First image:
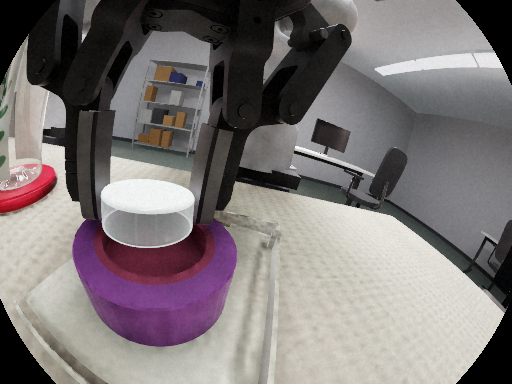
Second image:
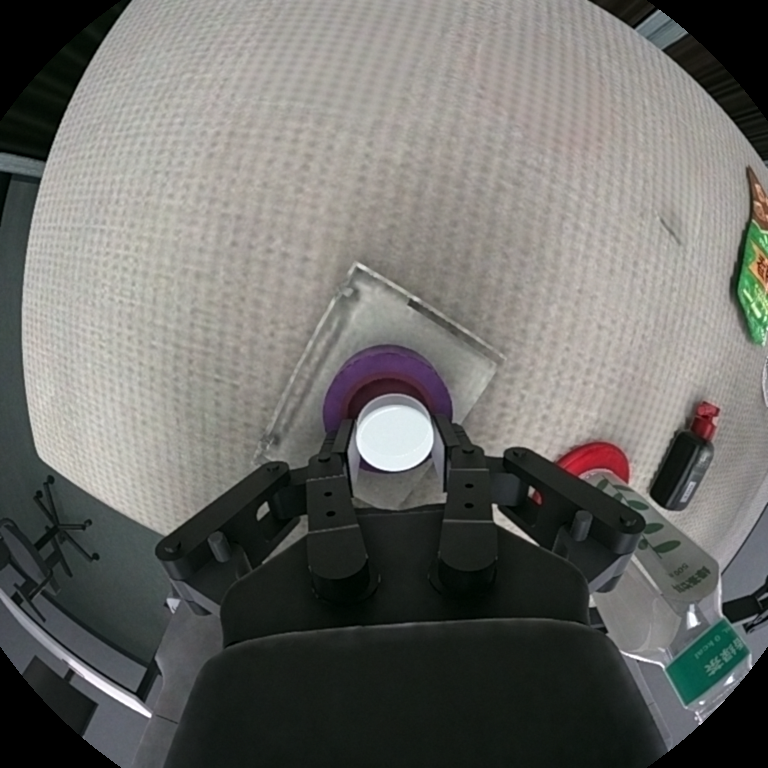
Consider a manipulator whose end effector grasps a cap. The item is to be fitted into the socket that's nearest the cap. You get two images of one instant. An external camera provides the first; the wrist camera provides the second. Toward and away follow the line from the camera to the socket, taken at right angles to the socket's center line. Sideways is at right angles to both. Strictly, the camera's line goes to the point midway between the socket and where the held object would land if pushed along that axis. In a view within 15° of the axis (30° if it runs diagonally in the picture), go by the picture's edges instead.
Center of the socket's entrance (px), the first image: [154, 235]
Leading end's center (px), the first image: [147, 222]
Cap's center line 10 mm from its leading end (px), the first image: [147, 198]
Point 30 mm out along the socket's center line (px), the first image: [158, 161]
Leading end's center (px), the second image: [394, 427]
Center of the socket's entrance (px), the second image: [387, 418]
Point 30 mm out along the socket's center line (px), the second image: [389, 444]
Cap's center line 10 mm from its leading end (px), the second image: [394, 437]
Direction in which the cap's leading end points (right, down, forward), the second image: [-0.01, -0.38, 0.92]
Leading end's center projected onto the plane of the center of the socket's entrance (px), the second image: [393, 424]
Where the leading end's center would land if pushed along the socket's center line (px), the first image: [147, 230]

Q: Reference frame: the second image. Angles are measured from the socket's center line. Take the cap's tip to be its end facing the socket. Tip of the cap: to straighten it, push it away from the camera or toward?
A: Away

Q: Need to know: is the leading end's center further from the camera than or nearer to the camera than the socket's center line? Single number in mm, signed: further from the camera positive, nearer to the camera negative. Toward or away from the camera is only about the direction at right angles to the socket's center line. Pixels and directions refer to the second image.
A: +3
